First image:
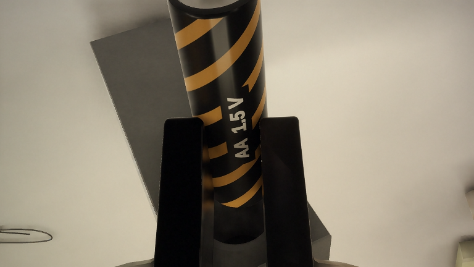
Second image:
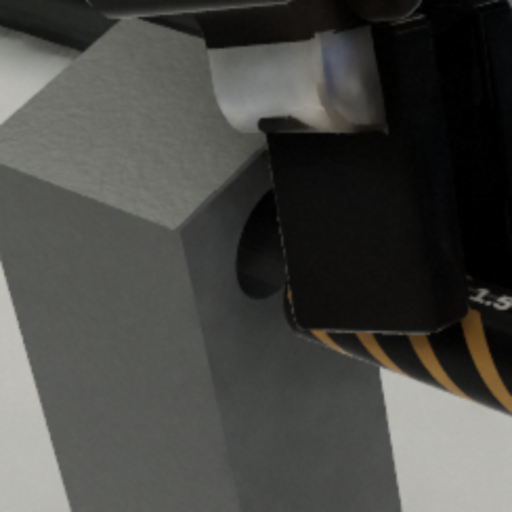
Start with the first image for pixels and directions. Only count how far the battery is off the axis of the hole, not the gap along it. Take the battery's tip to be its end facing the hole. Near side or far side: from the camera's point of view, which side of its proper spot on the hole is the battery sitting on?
Far side
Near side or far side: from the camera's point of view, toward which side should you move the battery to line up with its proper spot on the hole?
Near side
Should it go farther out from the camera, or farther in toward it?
Farther in toward the camera, 2.7 mm.
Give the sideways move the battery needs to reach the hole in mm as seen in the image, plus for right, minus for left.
-1.7 mm
